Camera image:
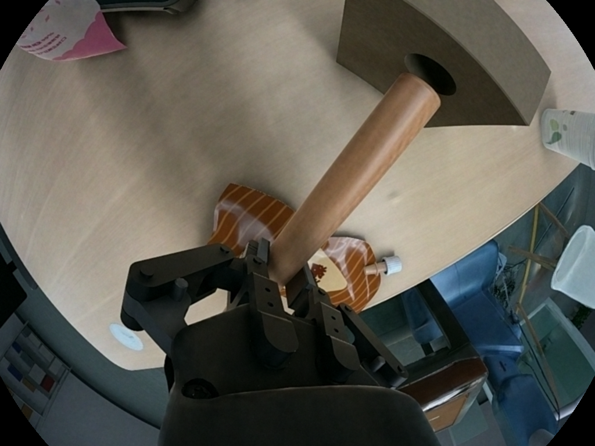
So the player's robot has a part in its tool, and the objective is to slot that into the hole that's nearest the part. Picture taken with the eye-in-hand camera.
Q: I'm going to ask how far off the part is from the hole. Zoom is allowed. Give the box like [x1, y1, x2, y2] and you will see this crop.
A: [280, 40, 500, 260]
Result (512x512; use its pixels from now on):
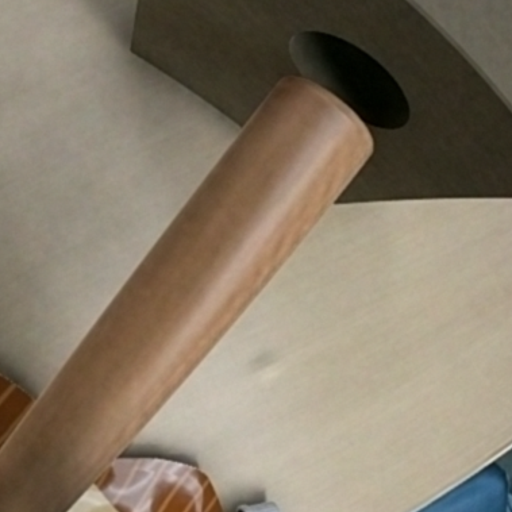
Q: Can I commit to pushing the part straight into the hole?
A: Not yet. Swing the part's back end 3° right and 8° closer to the camera, pivoting on its leading end. Then slide it straight in.
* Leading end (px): (331, 110)
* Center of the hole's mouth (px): (348, 81)
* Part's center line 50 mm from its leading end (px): (196, 280)
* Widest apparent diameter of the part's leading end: 115 px
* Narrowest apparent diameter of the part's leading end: 30 px
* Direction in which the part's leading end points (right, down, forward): [0.54, -0.69, -0.48]
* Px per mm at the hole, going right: 4.7
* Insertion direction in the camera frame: [0.55, -0.76, -0.35]
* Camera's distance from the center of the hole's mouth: 12.8 cm
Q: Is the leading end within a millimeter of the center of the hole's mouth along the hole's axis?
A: No
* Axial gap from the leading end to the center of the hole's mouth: 8.0 mm
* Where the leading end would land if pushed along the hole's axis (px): (347, 85)
